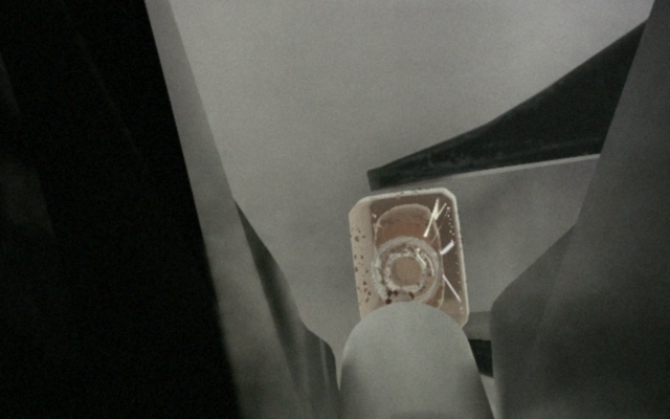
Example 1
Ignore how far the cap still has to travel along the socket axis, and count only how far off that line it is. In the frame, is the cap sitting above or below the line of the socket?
Below
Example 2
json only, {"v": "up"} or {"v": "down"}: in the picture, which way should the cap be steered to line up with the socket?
{"v": "up"}
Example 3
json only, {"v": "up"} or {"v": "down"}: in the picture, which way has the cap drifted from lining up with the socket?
{"v": "down"}
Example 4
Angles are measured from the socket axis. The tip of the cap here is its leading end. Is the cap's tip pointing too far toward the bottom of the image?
No
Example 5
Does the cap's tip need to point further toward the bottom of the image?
Yes
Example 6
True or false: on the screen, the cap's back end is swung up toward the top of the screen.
False
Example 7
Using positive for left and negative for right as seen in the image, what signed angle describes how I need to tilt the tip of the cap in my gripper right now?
-6.3°
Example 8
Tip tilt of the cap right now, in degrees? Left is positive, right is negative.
+6.3°
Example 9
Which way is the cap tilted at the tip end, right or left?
Left
